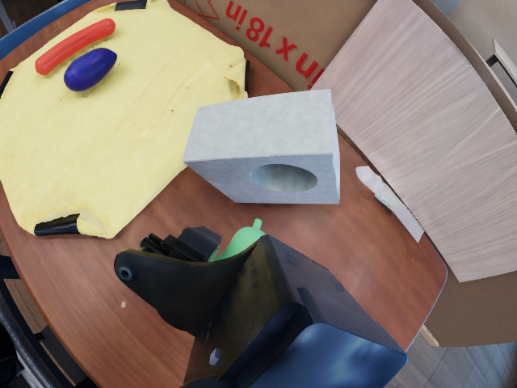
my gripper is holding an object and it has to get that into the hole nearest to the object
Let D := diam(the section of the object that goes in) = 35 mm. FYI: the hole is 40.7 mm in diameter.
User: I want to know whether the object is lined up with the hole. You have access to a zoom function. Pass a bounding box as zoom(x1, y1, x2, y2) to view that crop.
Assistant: zoom(200, 130, 380, 310)
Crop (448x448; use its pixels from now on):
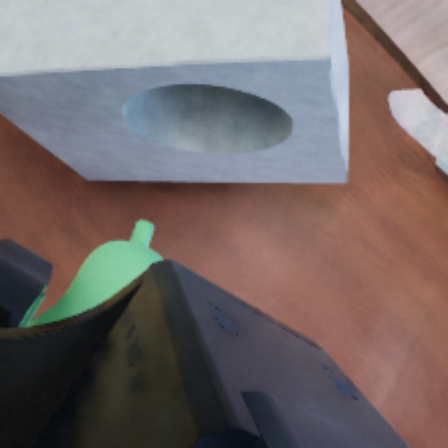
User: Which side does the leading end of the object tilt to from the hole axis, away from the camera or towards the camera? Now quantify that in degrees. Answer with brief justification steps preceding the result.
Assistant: If it were straight, the object would be seen about 77° from end-on
It's seen about 71° from end-on
Its rear end leans 77 - 71 = 6° towards the camera, so its leading end points away from the camera
Answer: away, 6°
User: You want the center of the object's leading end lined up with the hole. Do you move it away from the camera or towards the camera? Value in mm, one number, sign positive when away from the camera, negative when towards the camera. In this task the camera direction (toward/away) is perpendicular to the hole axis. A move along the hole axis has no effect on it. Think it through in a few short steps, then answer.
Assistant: Leading end at (146, 222), hole at (207, 123)
Gap along the axis ≈ 24.4 mm
Pushed straight in, it lands at (159, 125)
Its miss has a component of 7.5 px away from the camera
Scale that way ≈ 1.6 px/mm
Offset = 7.5 / 1.6 = 4.7 mm
Answer: -4.7
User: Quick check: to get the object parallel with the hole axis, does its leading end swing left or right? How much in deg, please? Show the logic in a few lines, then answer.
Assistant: Leading end at (146, 222)
10 mm back along its center line: (132, 262)
If it were straight, that would be at (140, 264)
The difference has a component of 8.0 px left
At about 4.43 px/mm, that's 8.0 / 4.43 = 1.8 mm
Its rear end leans asin(1.8 / 10) = 10° that way, so its leading end points right
Answer: left, 10°
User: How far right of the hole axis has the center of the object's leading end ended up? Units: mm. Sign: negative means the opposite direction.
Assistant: -11.3
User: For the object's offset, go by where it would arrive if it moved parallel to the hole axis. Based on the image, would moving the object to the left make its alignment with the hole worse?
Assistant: Yes
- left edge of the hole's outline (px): (121, 113)
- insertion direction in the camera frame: [0.13, -0.94, 0.32]
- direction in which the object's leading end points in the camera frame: [0.31, -0.86, 0.41]
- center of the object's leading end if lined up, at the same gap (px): (196, 223)
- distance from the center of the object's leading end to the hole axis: 12.3 mm
